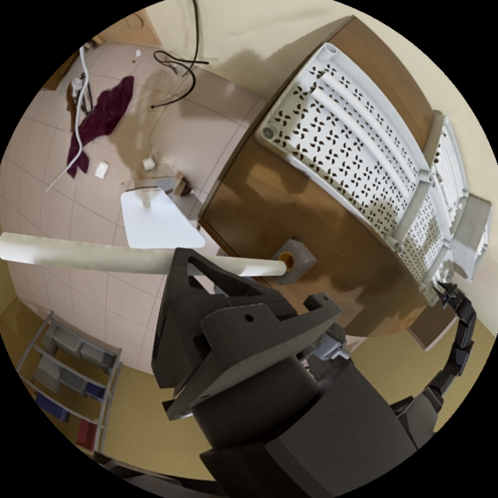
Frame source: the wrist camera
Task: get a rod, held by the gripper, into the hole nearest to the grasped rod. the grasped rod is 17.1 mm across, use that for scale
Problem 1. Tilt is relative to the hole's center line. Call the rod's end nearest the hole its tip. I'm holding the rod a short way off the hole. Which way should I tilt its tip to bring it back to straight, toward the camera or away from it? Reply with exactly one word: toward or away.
away
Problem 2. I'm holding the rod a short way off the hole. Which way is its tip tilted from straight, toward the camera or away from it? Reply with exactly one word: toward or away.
toward
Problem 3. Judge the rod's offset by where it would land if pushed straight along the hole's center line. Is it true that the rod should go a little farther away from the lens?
No
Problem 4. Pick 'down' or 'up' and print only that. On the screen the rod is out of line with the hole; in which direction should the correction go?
up
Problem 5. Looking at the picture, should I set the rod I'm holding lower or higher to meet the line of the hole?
higher
